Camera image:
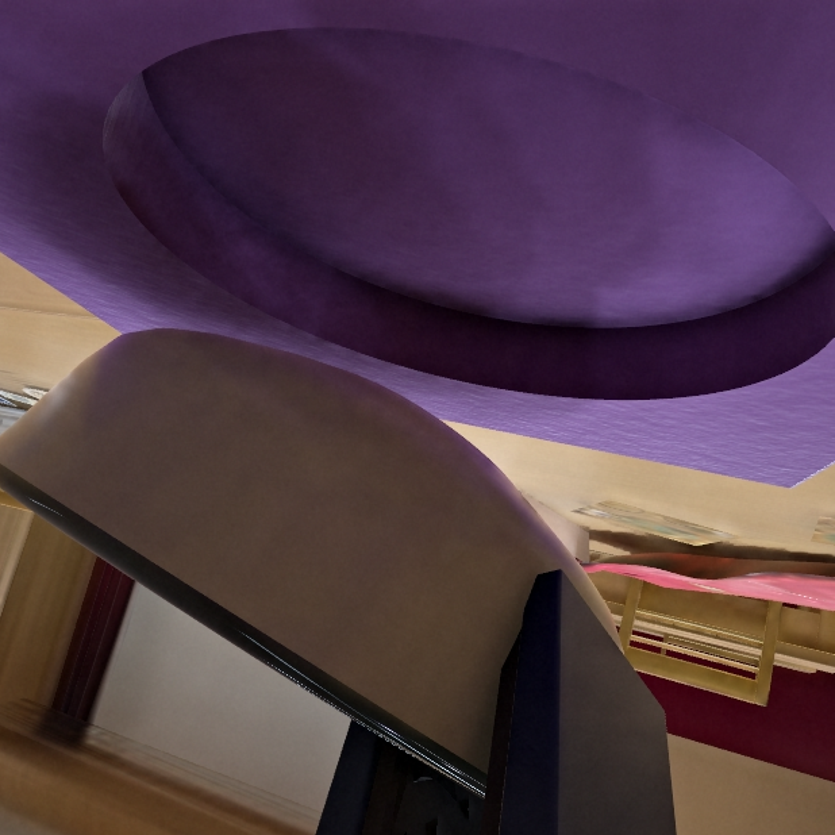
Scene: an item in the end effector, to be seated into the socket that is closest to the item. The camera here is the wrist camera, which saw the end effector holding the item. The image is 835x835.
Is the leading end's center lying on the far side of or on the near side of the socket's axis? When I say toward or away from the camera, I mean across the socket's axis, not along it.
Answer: Far side

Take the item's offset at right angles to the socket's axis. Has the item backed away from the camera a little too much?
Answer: Yes

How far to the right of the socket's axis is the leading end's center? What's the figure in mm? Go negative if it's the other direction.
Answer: -2.3

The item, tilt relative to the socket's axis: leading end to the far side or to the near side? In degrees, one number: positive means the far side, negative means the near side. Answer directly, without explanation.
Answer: 7

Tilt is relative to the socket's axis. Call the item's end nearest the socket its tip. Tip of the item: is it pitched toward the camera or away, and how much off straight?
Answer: Away, 7°

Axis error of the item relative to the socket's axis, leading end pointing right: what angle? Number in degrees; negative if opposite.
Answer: 17

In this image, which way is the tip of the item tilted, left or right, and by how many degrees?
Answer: Right, 17 degrees

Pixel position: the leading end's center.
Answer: (399, 450)

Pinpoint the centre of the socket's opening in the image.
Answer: (458, 284)

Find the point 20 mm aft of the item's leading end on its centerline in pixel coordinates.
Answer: (327, 563)

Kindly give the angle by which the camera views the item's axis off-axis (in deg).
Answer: 75

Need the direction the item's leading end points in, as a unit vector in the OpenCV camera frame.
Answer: [0.51, -0.81, 0.29]

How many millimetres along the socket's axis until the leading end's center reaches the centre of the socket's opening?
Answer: 17.1 mm

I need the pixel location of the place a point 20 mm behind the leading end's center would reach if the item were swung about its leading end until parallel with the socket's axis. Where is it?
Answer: (366, 581)

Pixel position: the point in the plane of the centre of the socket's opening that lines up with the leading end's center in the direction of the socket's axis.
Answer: (425, 344)
